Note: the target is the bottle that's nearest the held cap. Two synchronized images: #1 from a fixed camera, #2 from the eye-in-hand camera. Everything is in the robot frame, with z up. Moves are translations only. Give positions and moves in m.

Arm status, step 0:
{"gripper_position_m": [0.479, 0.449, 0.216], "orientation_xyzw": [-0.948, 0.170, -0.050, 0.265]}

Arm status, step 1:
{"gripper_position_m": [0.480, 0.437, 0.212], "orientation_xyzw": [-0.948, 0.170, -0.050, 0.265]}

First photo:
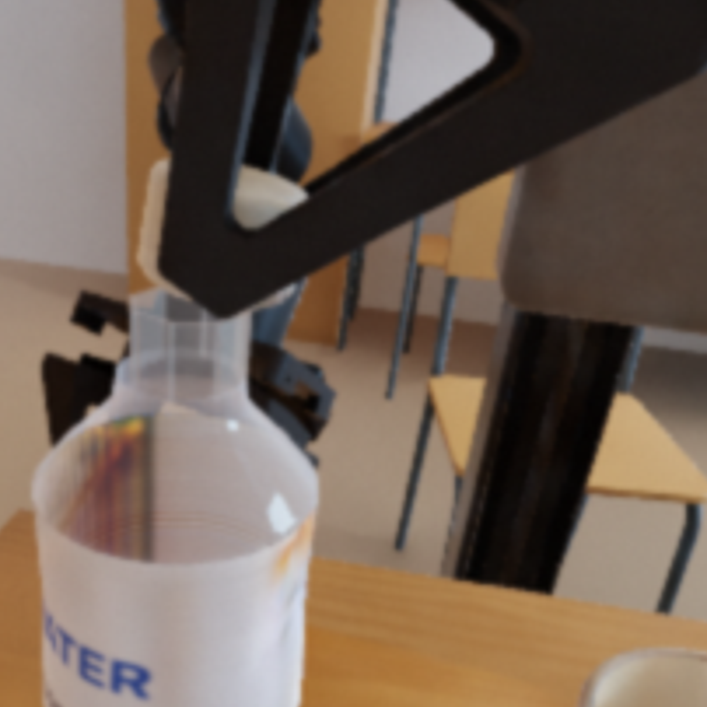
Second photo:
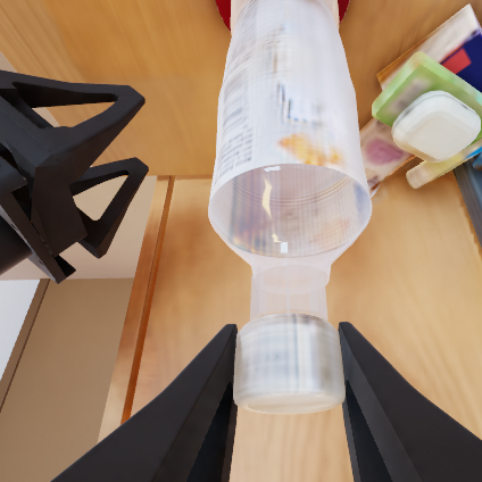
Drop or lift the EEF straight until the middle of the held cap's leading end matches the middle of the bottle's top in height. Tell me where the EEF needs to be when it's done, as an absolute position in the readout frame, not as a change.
[0.480, 0.437, 0.207]
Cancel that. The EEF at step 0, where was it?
[0.479, 0.449, 0.216]
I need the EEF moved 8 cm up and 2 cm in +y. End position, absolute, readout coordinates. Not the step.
[0.480, 0.457, 0.292]
